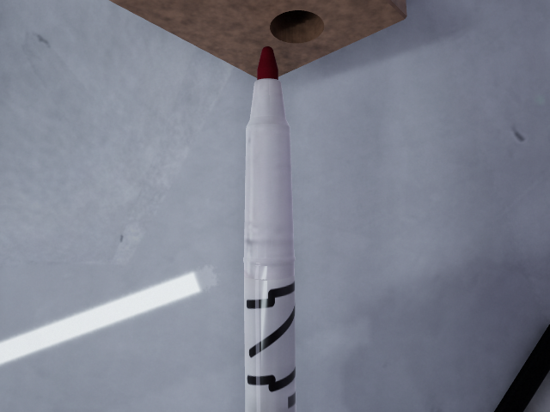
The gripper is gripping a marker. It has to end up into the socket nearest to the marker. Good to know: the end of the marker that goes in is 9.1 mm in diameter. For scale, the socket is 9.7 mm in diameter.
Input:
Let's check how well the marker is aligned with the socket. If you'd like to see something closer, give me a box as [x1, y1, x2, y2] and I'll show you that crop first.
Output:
[90, 0, 390, 300]
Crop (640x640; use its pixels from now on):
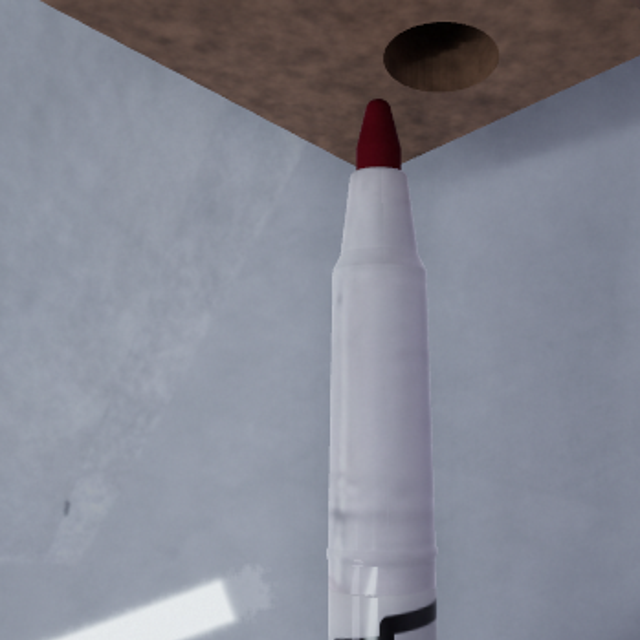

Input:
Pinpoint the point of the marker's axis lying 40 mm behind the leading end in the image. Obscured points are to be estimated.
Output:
[382, 569]

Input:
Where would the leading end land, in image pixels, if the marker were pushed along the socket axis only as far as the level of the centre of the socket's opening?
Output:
[378, 71]

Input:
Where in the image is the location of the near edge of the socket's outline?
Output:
[443, 21]

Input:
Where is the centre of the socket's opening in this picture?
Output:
[441, 59]

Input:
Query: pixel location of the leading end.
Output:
[378, 100]

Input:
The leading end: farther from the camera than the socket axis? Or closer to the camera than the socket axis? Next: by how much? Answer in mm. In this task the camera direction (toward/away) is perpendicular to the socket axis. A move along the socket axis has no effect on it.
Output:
farther, 1.6 mm

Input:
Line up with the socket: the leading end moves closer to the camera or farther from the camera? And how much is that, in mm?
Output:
closer, 1.6 mm

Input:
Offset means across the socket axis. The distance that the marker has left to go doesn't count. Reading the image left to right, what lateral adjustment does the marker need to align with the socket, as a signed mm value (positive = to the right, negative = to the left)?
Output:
+5.3 mm

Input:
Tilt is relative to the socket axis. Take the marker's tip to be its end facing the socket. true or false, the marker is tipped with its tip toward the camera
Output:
true

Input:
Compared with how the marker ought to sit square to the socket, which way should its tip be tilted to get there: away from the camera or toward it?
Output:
Away from the camera
